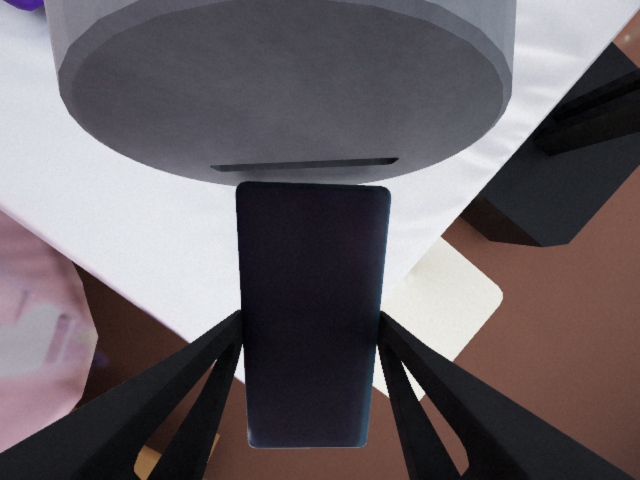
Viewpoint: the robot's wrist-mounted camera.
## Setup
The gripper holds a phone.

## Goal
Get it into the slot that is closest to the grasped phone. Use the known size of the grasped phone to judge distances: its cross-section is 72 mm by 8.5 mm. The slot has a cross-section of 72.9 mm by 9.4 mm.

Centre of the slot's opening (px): [305, 165]
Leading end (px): [314, 183]
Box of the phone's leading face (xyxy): [237, 180, 389, 187]
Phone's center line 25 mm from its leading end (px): [313, 236]
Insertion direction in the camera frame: [-0.04, -0.99, -0.10]
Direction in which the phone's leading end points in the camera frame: [0.03, -0.98, -0.19]
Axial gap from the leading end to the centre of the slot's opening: 5 mm
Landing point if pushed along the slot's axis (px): [314, 172]
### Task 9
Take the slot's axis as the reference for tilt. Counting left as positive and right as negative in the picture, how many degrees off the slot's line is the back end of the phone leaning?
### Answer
4°
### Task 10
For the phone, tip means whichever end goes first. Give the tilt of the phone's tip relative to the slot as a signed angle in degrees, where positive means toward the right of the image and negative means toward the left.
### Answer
+4°
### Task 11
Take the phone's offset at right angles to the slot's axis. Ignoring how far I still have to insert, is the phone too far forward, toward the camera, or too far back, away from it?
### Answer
It's too far back.
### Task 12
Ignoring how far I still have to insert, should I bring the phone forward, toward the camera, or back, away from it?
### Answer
I should bring it forward.
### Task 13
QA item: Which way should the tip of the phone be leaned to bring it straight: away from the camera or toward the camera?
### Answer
The tip should be leaned 5° away from the camera.
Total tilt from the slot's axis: 7°
